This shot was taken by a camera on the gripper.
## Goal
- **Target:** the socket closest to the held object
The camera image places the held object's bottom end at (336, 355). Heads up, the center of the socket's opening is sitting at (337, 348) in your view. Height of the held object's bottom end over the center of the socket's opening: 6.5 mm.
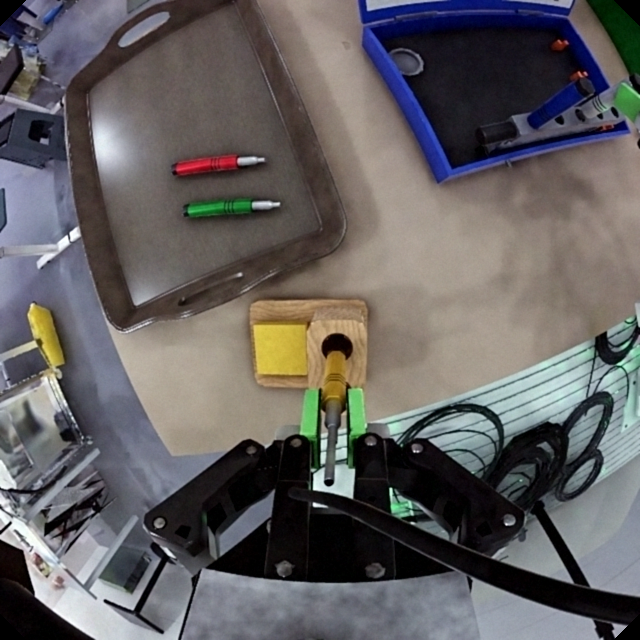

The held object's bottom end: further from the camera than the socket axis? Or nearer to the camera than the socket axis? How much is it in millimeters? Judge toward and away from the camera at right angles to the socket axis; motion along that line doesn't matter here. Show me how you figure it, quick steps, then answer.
Leading end at (336, 355), socket at (337, 348)
Gap along the axis ≈ 6.5 mm
Pushed straight in, it lands at (336, 352)
Its miss has a component of 4.5 px further from the camera
Scale that way ≈ 1.23 px/mm
Offset = 4.5 / 1.23 = 3.7 mm
Final answer: 3.7 mm further

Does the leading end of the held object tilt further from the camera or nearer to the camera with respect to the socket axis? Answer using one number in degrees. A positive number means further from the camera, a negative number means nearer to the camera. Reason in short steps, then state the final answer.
Leading end at (336, 355)
50 mm back along its center line: (334, 385)
If it were straight, that would be at (334, 384)
The difference has a component of 1.1 px further from the camera
At about 1.51 px/mm, that's 1.1 / 1.51 = 0.7 mm
Its rear end leans asin(0.7 / 50) = 1° that way, so its leading end points nearer to the camera
Final answer: -1
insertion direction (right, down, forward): [0.07, -0.23, 0.97]
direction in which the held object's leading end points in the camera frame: [0.07, -0.24, 0.97]
